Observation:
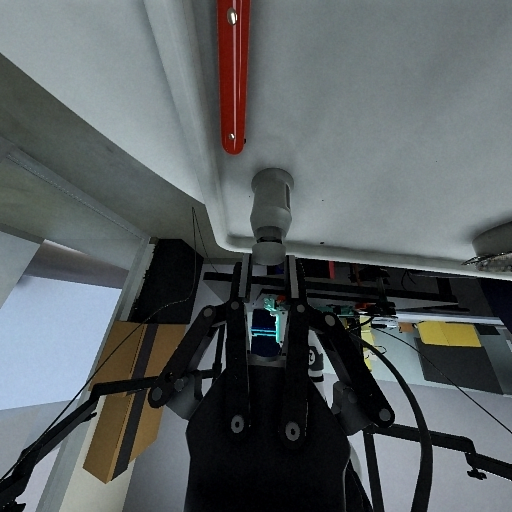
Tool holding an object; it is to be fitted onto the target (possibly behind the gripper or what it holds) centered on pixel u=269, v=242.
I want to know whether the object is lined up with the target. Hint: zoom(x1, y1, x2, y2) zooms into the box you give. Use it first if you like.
zoom(230, 180, 330, 280)
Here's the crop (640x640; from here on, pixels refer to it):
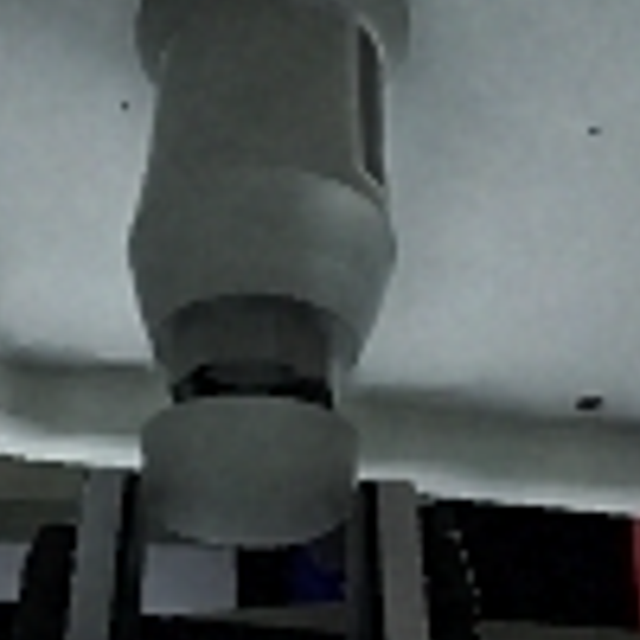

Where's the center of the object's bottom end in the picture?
[249, 445]

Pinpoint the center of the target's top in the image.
[253, 400]

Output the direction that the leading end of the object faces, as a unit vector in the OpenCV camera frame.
[0.06, -0.92, 0.38]

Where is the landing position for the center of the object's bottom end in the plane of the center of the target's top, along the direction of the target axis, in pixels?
[252, 389]

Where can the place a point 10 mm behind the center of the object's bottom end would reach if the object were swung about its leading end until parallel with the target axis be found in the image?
[245, 515]

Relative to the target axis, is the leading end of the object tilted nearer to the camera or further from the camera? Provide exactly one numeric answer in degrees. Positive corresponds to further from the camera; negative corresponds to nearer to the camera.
0

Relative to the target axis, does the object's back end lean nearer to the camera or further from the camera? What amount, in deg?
0 degrees

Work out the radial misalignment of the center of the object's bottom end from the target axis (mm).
3
